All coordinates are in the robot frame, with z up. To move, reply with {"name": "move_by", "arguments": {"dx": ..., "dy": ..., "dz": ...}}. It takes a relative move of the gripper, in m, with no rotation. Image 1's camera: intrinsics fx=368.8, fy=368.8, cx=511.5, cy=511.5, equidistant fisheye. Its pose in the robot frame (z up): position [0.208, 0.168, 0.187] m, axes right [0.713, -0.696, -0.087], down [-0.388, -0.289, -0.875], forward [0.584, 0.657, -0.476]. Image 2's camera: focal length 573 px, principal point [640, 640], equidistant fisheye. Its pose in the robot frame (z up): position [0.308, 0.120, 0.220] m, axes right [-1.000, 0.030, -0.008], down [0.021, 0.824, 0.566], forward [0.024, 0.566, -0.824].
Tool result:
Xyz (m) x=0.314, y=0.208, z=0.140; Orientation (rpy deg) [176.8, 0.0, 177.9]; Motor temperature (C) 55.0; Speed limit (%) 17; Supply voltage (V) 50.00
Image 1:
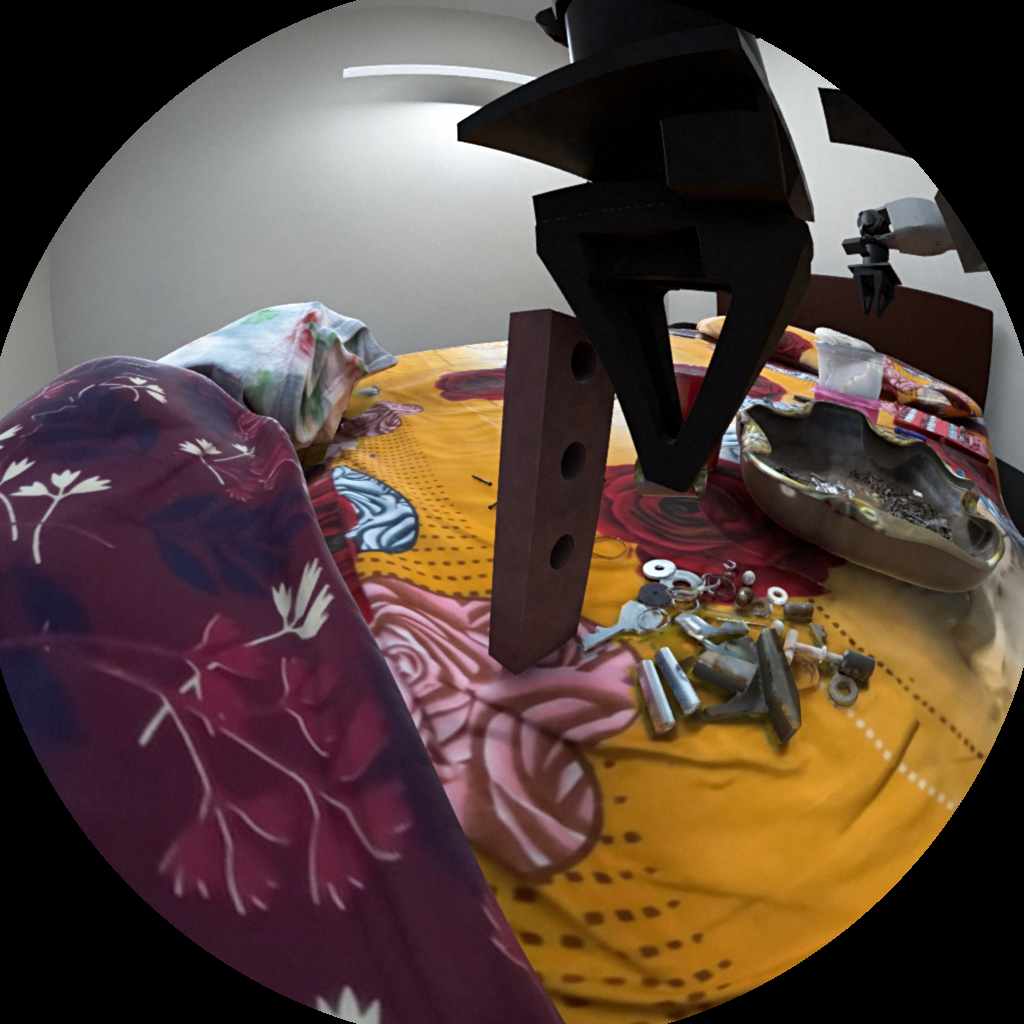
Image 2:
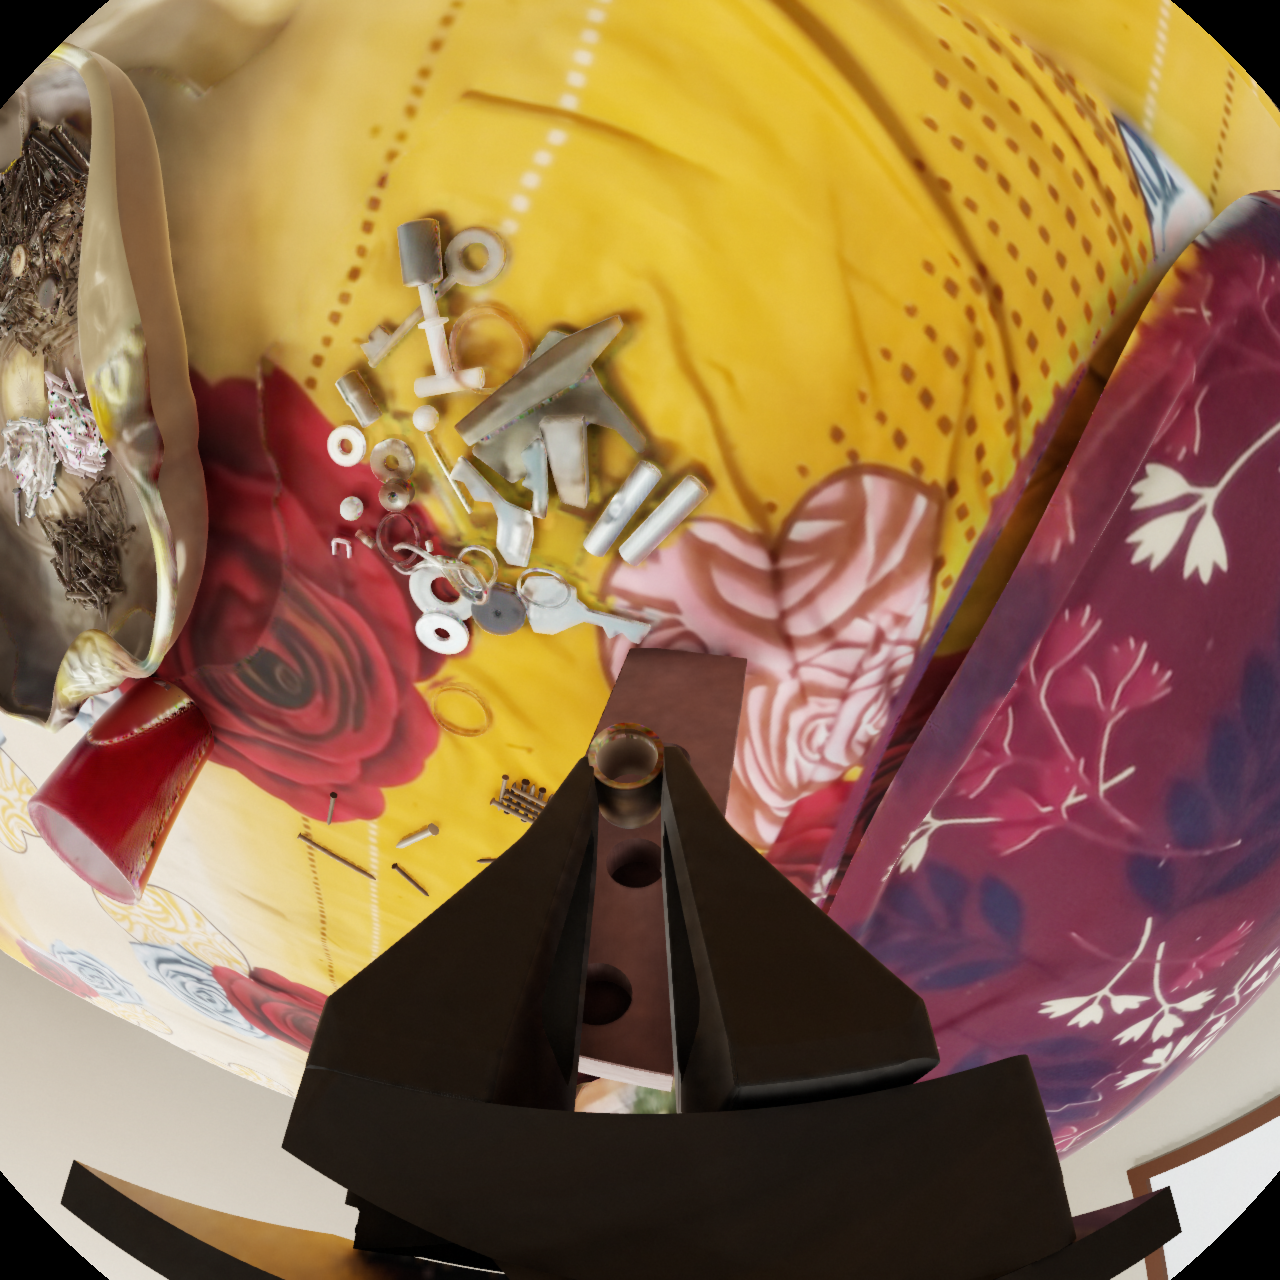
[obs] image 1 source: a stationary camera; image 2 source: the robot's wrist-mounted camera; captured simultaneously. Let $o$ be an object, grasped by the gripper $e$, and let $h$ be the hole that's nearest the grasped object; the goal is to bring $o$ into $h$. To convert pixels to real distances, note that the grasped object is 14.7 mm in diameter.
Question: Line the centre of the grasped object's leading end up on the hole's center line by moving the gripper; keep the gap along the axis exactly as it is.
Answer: {"name": "move_by", "arguments": {"dx": 0.000, "dy": 0.000, "dz": -0.003}}
